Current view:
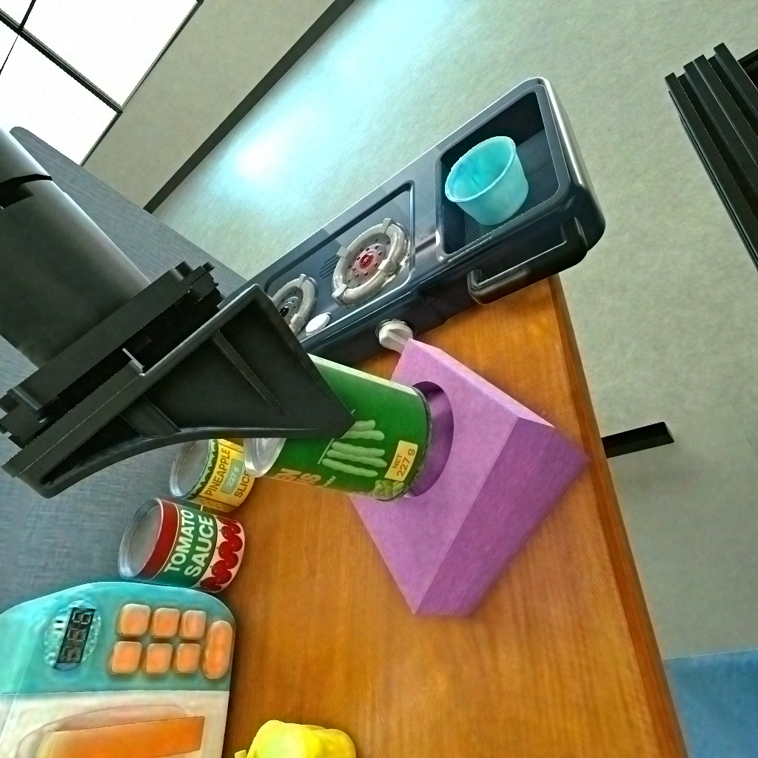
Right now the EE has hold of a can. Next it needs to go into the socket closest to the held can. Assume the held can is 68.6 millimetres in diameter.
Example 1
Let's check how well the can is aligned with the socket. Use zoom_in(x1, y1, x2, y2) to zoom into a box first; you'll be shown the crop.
zoom_in(290, 320, 520, 550)
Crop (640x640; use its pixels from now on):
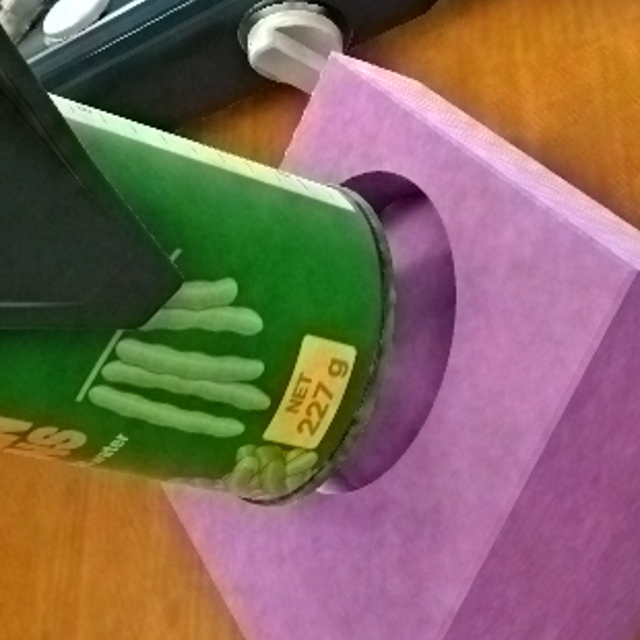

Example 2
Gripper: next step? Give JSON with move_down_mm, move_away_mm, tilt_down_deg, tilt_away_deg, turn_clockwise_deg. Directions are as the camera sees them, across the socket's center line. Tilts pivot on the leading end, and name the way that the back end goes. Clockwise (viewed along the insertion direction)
{"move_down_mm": -5.3, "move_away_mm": 1.9, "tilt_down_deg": 2, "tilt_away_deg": -1, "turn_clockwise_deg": 0}
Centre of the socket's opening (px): (347, 328)
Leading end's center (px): (294, 341)
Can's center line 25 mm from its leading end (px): (193, 315)
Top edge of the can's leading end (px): (333, 185)
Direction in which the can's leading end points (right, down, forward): [0.84, 0.28, 0.46]
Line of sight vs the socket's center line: 55°
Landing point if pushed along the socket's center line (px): (347, 353)
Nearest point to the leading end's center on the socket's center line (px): (295, 316)
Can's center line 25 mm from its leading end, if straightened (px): (193, 319)
